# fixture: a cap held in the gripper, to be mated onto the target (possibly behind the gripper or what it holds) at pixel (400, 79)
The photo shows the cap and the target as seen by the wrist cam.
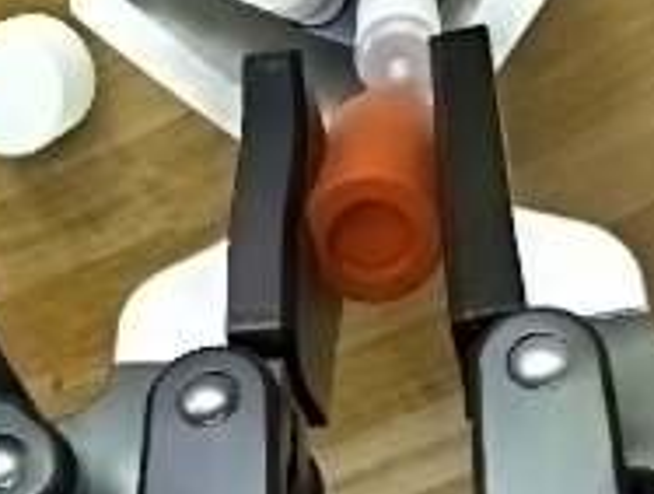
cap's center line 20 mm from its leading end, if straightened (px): x=372, y=194
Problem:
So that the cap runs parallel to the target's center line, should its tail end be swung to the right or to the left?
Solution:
left
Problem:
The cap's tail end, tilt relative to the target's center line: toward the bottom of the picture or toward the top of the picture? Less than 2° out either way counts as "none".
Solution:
none
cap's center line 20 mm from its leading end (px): x=378, y=197
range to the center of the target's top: 16.0 cm
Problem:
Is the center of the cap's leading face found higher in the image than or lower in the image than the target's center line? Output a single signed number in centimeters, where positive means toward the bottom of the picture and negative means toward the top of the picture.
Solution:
0.44
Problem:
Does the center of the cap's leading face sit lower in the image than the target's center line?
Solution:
yes
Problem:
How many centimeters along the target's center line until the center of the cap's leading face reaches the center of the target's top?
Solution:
Hard to tell when looking along the axis: about 0.60 to 2.30 cm. A side view would help.
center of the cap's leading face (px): x=386, y=145
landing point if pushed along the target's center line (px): x=397, y=107
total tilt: 2°
